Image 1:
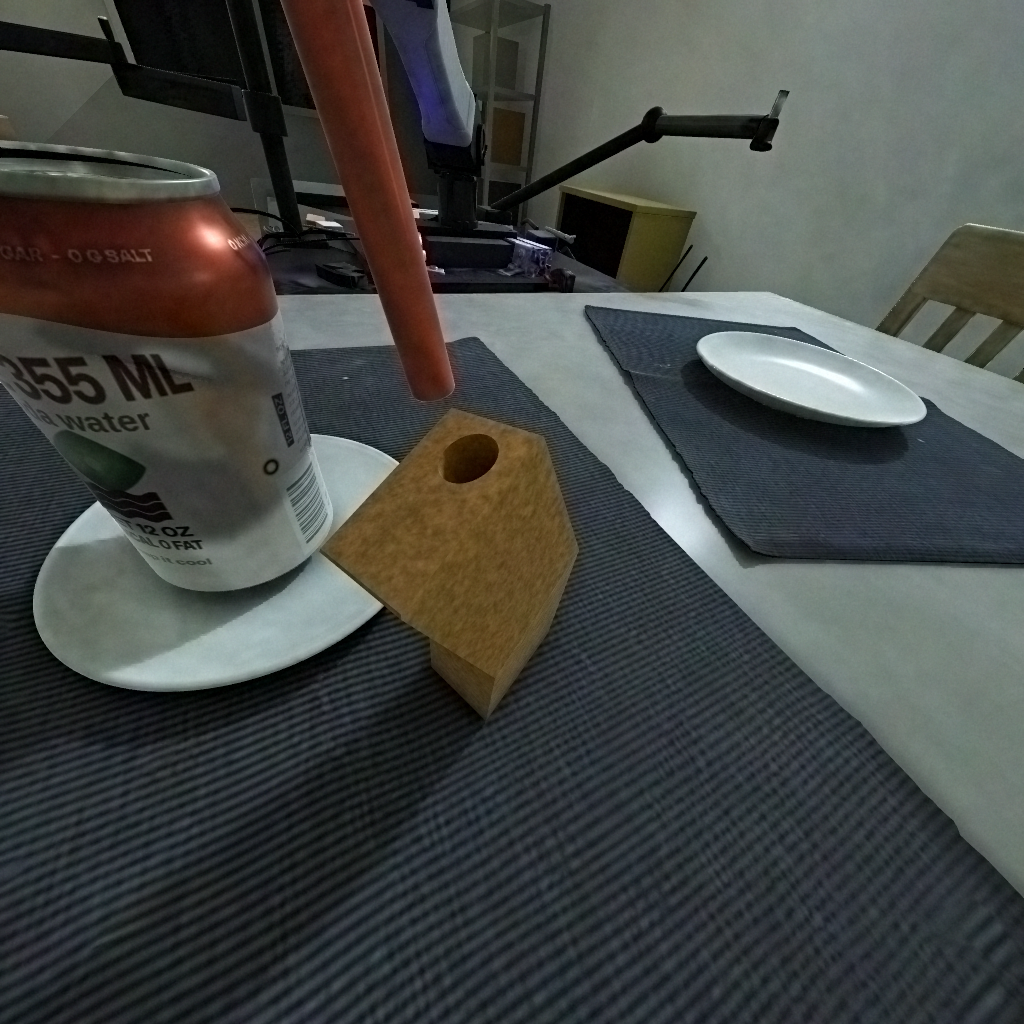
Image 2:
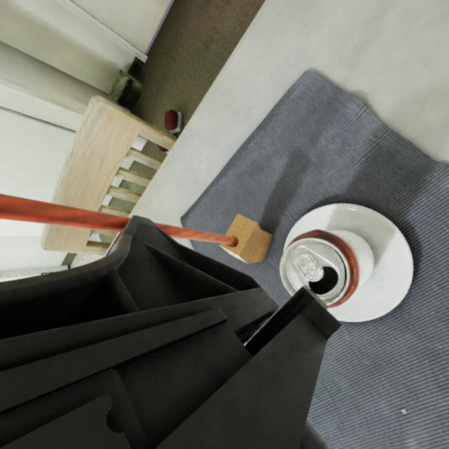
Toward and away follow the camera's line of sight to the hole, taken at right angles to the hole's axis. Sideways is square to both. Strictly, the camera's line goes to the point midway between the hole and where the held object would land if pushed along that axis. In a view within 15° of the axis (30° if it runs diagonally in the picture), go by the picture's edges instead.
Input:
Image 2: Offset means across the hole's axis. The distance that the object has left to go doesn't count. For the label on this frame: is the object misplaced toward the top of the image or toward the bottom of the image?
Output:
Bottom
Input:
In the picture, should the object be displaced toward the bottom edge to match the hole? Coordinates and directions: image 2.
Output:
No
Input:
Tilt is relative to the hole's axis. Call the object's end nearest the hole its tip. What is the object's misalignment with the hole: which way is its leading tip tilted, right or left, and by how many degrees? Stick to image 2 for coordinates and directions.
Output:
Right, 8 degrees
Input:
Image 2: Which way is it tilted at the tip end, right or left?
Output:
right
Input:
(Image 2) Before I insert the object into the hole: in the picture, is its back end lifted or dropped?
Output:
Dropped
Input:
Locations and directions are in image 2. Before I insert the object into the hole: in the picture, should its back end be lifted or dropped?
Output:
Lifted
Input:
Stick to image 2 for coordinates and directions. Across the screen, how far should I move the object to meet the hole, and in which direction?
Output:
1 mm to the left
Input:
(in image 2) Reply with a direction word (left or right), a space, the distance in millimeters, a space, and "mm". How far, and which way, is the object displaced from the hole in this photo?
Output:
right 1 mm
